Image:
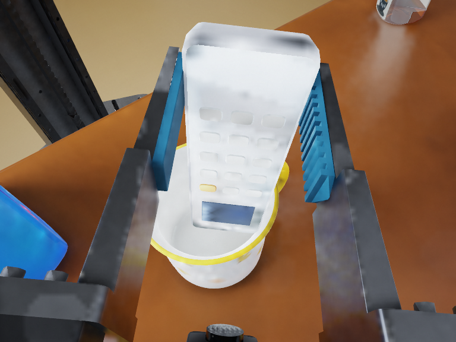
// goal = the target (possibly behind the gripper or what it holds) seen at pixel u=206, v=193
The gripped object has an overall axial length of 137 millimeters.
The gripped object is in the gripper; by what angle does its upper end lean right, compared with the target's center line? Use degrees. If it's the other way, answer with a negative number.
6

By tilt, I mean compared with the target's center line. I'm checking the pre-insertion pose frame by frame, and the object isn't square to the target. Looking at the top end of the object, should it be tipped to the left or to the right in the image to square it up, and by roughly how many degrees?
To the left, about 6°

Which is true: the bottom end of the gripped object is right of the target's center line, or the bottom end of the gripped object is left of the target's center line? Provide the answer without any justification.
Right

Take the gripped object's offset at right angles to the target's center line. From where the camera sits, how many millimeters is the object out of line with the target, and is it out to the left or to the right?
9.4 mm, to the right

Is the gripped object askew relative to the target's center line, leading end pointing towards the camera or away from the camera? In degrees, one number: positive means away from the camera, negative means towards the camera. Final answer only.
1

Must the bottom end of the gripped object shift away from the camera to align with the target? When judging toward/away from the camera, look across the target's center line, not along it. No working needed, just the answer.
Yes

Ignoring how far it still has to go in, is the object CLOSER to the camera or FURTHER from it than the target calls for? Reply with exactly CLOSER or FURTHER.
CLOSER
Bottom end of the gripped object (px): [225, 223]
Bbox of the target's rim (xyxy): [139, 141, 274, 258]
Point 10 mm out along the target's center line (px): [205, 186]
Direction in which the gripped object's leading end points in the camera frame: [-0.07, 0.56, 0.82]
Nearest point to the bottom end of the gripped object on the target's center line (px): [206, 191]
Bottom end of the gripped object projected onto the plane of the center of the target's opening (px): [225, 224]
